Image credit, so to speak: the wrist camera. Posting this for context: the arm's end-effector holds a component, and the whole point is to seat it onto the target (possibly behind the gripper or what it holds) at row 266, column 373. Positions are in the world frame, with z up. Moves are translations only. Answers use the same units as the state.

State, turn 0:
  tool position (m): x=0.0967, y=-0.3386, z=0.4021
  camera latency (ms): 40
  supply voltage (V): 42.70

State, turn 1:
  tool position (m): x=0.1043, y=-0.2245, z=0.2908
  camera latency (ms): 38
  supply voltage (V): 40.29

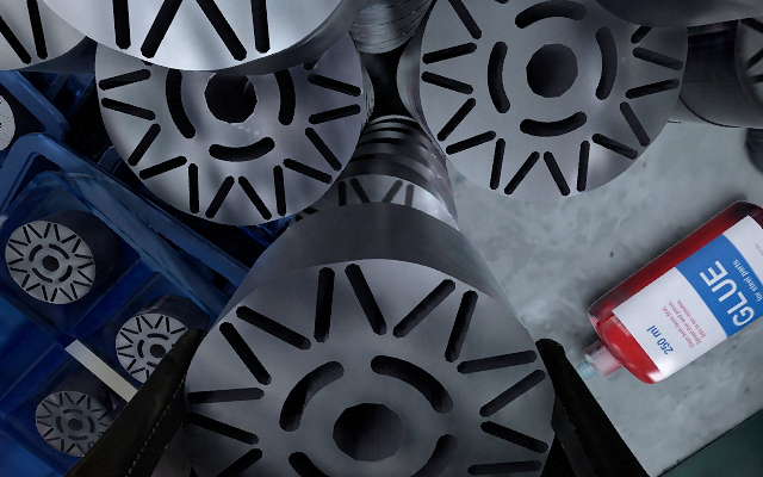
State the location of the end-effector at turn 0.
x=0.0967, y=-0.3386, z=0.4021
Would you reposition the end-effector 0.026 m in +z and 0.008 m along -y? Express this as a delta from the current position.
x=0.0000, y=-0.0080, z=0.0260
